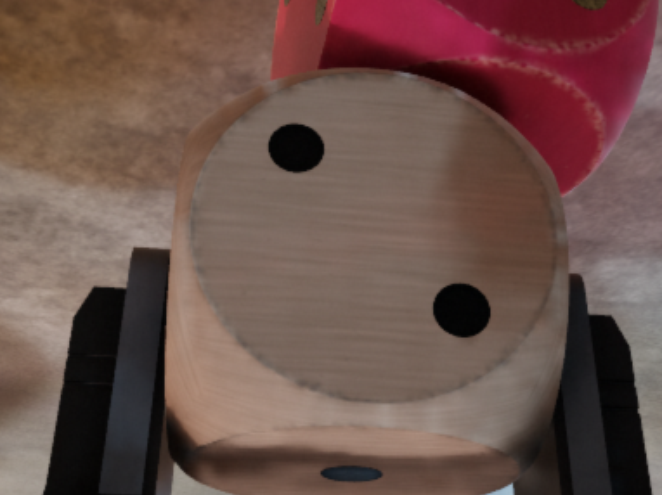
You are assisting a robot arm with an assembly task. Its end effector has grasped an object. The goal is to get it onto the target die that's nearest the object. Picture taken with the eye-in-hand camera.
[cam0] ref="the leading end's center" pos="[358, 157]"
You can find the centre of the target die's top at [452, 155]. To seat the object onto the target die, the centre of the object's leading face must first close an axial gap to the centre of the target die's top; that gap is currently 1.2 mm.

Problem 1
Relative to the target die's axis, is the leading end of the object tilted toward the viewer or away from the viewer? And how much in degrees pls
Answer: 2° toward

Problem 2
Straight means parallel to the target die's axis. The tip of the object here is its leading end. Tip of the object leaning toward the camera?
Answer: Yes

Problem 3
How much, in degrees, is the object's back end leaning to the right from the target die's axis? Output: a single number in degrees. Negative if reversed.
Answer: 0

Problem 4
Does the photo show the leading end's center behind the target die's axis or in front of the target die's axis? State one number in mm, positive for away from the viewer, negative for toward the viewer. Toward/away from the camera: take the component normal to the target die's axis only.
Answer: -1.4

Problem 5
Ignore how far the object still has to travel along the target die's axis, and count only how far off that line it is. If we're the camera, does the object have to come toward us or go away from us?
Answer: away from us
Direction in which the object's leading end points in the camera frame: [0.01, -0.93, 0.37]
